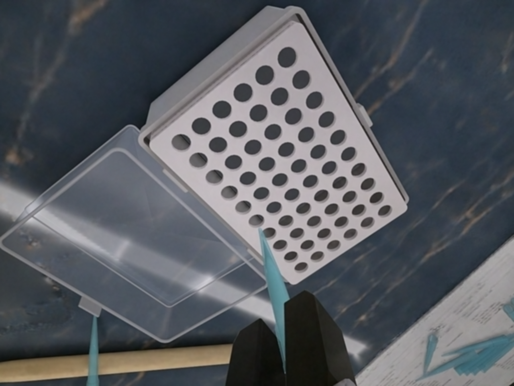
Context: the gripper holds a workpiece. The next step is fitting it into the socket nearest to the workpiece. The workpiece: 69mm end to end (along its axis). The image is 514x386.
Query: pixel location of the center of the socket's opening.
(256, 221)
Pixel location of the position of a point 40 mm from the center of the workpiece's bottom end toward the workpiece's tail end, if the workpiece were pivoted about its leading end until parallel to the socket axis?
(281, 294)
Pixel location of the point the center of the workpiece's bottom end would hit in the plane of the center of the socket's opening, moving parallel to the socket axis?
(256, 218)
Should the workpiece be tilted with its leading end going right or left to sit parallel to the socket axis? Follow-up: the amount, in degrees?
left, 1°
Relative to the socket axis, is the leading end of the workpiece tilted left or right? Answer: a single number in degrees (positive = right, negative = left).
1
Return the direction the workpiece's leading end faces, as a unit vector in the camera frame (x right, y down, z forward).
[-0.16, -0.51, 0.85]
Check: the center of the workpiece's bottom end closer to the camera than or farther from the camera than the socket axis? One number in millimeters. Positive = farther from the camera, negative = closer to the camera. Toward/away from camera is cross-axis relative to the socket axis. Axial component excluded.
-1.8
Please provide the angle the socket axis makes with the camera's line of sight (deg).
37°
